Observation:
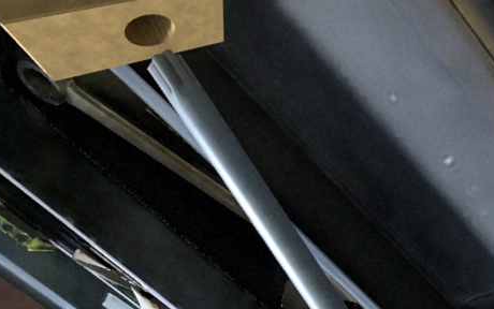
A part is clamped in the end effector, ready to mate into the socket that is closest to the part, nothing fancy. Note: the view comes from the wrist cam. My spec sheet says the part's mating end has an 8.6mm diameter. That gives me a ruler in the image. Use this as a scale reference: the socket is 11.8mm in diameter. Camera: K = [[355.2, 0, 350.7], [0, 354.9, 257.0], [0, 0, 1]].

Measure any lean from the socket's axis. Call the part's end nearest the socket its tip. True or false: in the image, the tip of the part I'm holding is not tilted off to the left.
False
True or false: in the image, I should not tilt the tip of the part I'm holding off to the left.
True
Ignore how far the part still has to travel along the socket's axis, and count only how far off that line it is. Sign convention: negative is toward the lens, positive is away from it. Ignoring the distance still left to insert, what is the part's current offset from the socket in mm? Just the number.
-1.9
